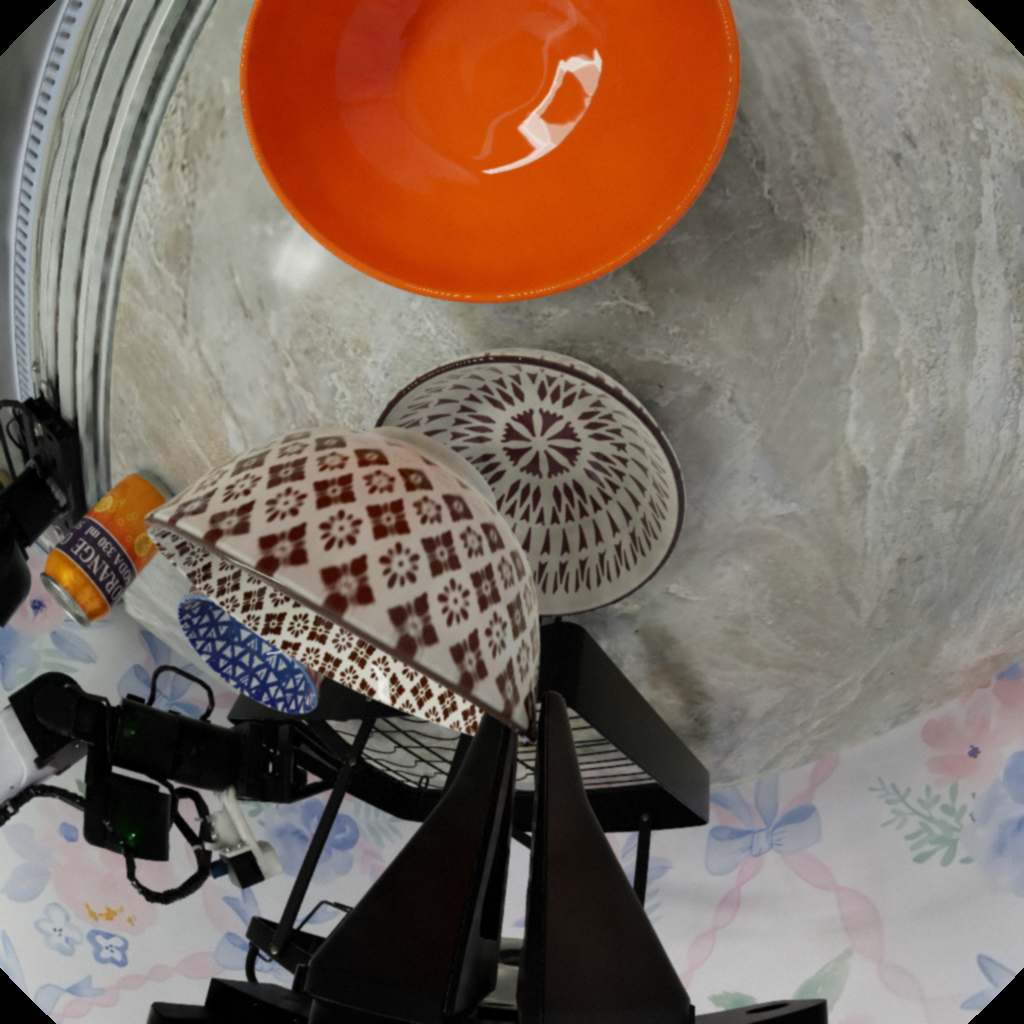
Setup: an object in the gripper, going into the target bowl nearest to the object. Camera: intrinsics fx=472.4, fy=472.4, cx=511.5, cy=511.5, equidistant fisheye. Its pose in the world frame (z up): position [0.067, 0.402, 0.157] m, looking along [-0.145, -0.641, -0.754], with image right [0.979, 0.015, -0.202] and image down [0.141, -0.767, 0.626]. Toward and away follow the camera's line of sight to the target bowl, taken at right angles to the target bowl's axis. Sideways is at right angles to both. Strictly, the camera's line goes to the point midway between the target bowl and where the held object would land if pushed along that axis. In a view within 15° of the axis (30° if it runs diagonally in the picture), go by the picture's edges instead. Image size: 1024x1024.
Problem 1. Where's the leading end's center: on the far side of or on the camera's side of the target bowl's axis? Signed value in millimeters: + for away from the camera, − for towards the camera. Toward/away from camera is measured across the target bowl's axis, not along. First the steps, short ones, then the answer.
Leading end at [423, 484], target bowl at [516, 512]
Gap along the axis ≈ 12.7 mm
Pushed straight in, it lands at [436, 462]
Its miss has a component of 13.9 px towards the camera
Scale that way ≈ 2.24 px/mm
Offset = 13.9 / 2.24 = 6.2 mm
Final answer: -6.2

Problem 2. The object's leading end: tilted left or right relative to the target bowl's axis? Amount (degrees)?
right, 3°

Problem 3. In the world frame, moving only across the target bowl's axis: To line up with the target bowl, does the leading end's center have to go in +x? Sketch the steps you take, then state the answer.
Move right ≈ 32.3 mm, along [0.94, -0.35, 0.00]
Move away from the camera ≈ 6.2 mm, along [-0.35, -0.94, 0.00]
x: 32.3 × 0.94 + 6.2 × -0.35 = 28.2 mm
Final answer: yes

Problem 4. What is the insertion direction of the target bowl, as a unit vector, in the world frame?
[0.00, 0.00, -1.00]

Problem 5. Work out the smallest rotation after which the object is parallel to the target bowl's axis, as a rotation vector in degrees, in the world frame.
[-15, 9, 0]

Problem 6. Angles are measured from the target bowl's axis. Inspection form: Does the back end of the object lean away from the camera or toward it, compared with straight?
The back end leans 18° away from the camera.

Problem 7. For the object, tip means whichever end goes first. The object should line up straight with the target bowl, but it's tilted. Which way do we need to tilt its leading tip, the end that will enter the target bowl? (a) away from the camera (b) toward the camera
a

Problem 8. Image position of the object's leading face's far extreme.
[416, 519]

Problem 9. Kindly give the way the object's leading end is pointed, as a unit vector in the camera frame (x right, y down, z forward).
[0.35, -0.78, 0.53]

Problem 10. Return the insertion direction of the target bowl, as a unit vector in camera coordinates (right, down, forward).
[0.20, -0.63, 0.75]

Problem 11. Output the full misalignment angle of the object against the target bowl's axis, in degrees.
18°
